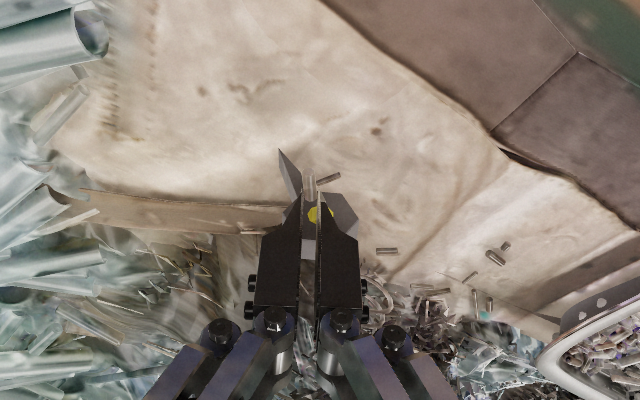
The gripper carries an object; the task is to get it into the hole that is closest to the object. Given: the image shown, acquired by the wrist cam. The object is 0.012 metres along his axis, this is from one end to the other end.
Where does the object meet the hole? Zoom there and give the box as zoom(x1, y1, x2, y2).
zoom(240, 160, 380, 300)
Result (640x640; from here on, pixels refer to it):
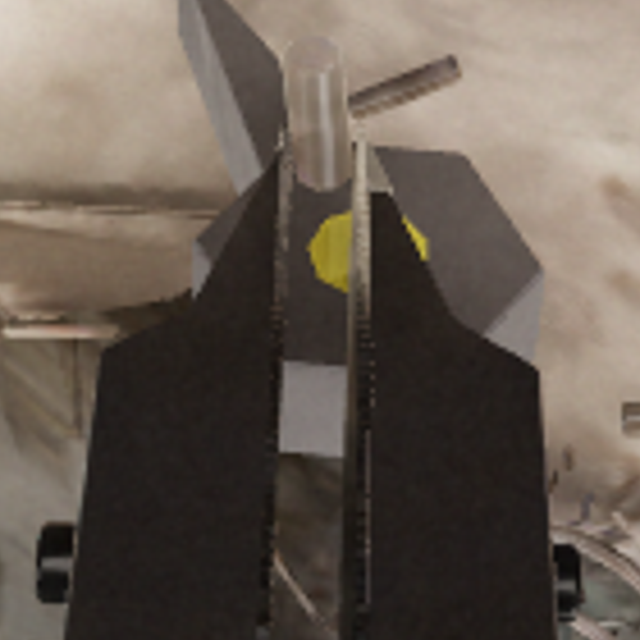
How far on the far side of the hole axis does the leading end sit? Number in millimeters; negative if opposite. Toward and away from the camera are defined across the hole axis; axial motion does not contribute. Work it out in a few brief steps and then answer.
Leading end at (325, 174), hole at (368, 252)
Gap along the axis ≈ 19.9 mm
Pushed straight in, it lands at (320, 343)
Its miss has a component of 92.9 px toward the camera
Scale that way ≈ 8.95 px/mm
Offset = 92.9 / 8.95 = 10.4 mm
So: -10.4
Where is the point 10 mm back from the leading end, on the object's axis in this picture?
(313, 75)
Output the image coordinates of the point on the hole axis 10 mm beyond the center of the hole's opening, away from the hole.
(372, 170)
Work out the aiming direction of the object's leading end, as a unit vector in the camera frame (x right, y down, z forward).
[0.08, 0.73, 0.67]
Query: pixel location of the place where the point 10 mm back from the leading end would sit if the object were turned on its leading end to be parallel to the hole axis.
(328, 80)
